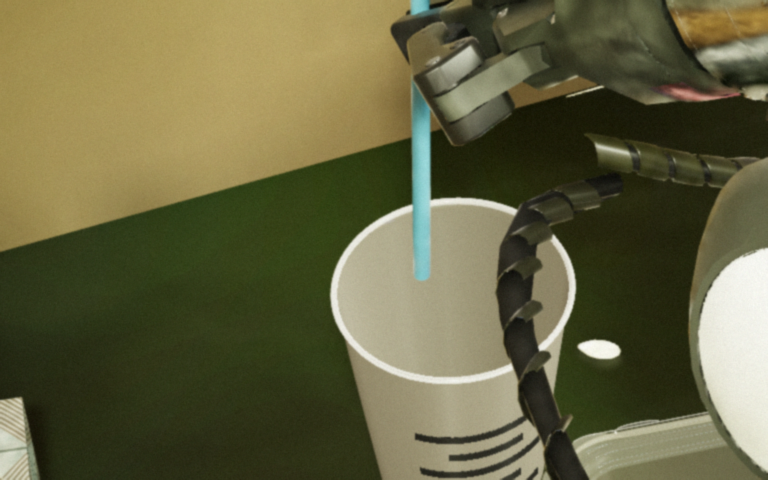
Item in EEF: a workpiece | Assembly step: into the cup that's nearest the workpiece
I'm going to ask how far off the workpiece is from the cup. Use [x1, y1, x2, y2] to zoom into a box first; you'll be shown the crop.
[230, 40, 670, 480]
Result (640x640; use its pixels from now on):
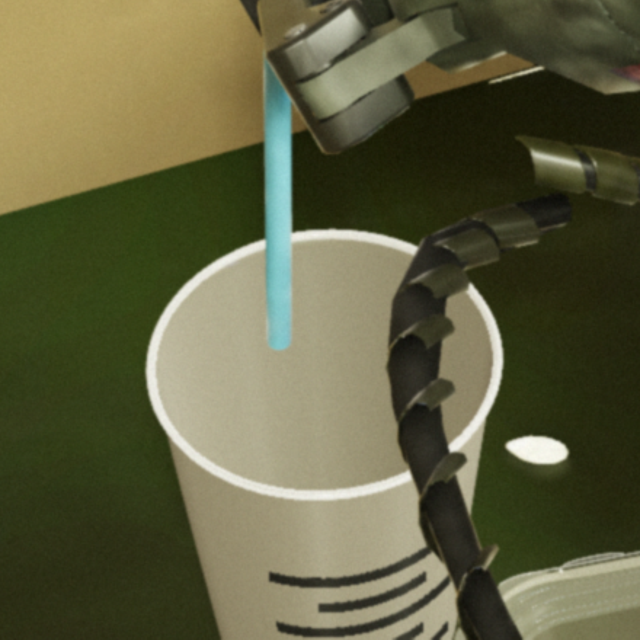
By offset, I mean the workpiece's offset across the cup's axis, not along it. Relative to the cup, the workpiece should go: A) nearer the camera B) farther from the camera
B
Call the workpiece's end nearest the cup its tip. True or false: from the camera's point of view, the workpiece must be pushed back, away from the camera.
True
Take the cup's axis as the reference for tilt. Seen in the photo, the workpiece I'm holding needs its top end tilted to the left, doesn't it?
Yes
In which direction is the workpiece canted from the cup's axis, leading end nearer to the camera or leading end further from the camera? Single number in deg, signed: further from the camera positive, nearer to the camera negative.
1
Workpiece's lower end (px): (278, 342)
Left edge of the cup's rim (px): (153, 369)
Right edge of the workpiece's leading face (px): (291, 342)
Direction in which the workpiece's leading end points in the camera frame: [0.01, 0.66, 0.75]
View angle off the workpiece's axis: 41°
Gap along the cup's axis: 26.2 mm
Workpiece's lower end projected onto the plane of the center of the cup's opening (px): (283, 406)
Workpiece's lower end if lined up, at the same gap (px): (319, 294)
